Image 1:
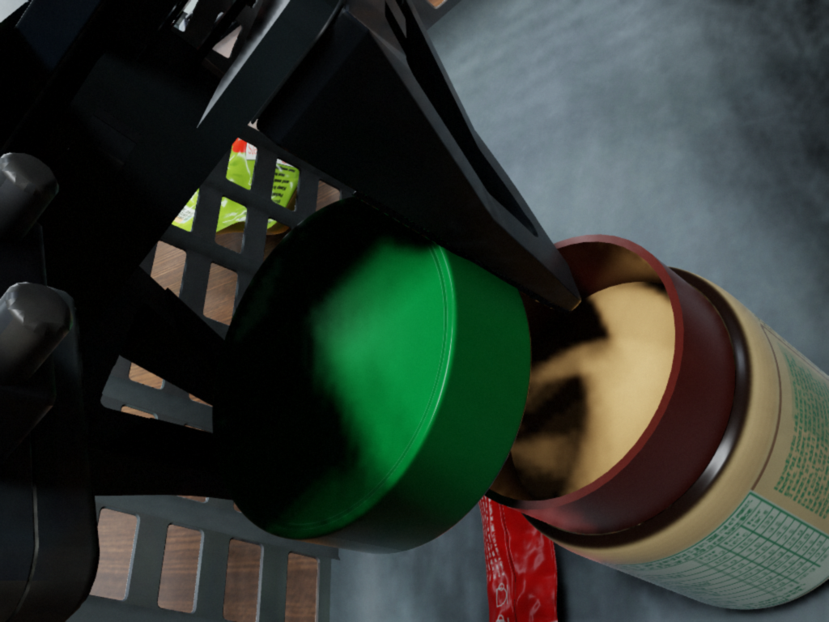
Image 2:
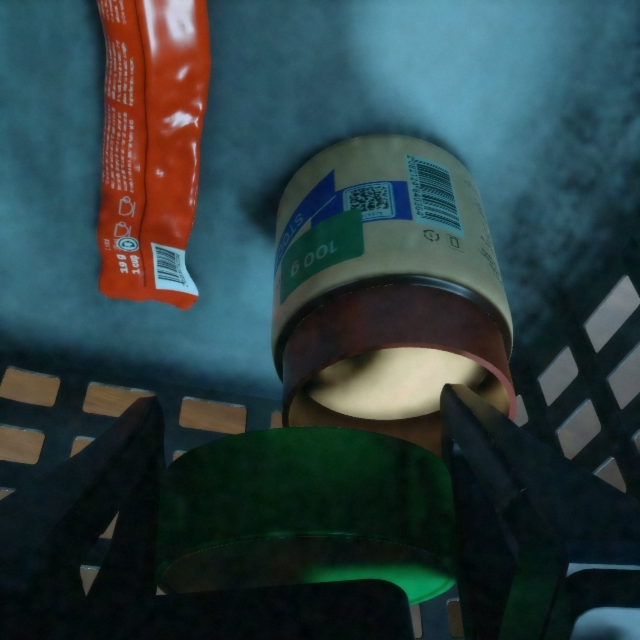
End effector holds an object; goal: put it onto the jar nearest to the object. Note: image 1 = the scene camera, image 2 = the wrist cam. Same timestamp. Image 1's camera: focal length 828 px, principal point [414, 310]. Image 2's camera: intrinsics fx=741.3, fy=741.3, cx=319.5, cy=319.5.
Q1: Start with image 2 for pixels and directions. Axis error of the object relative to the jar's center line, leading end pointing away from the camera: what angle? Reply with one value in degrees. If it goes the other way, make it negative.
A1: -9
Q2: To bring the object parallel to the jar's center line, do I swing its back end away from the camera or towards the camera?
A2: towards
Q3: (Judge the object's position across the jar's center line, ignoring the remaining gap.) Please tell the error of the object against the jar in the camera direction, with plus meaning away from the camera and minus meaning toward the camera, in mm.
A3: -4.3 mm
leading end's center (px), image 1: [395, 384]
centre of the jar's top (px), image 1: [550, 364]
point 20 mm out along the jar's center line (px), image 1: [485, 326]
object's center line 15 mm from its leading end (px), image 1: [341, 365]
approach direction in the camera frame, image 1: [0.71, 0.40, 0.58]
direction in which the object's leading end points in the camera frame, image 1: [0.67, 0.30, 0.68]
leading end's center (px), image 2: [306, 489]
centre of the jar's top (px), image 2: [398, 420]
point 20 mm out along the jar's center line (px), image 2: [405, 489]
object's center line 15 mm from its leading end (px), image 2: [307, 555]
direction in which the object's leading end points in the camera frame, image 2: [-0.02, -0.82, 0.57]
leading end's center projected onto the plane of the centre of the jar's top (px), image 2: [307, 413]
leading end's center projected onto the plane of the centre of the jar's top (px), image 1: [467, 419]
